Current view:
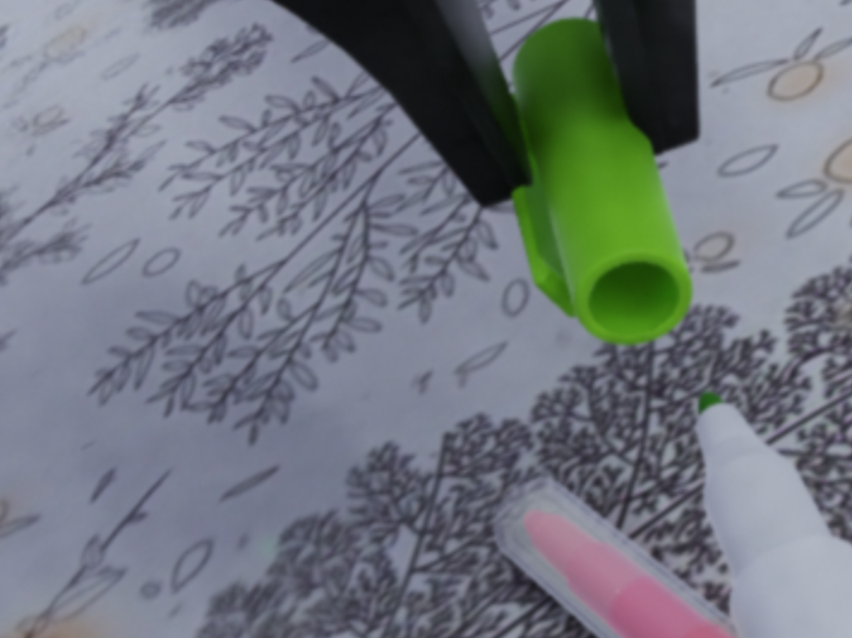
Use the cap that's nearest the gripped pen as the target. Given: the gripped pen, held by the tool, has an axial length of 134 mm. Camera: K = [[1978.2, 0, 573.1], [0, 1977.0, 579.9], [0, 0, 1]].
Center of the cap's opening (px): (633, 299)
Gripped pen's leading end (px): (704, 393)
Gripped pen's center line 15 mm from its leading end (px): (761, 512)
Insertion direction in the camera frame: [-0.14, -0.70, 0.70]
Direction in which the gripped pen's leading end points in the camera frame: [-0.23, -0.66, 0.72]
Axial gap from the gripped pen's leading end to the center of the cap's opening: 26.3 mm
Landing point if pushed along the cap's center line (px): (648, 207)
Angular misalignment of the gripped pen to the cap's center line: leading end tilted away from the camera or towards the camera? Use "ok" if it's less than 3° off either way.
ok
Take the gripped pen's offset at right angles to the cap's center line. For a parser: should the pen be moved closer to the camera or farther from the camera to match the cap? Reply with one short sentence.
It should be moved farther from the camera.
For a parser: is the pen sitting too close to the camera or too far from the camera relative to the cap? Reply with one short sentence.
It is too close to the camera.
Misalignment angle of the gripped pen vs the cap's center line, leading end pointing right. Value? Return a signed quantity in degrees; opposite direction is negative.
-6
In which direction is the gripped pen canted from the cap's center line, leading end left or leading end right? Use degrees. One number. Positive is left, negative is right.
6
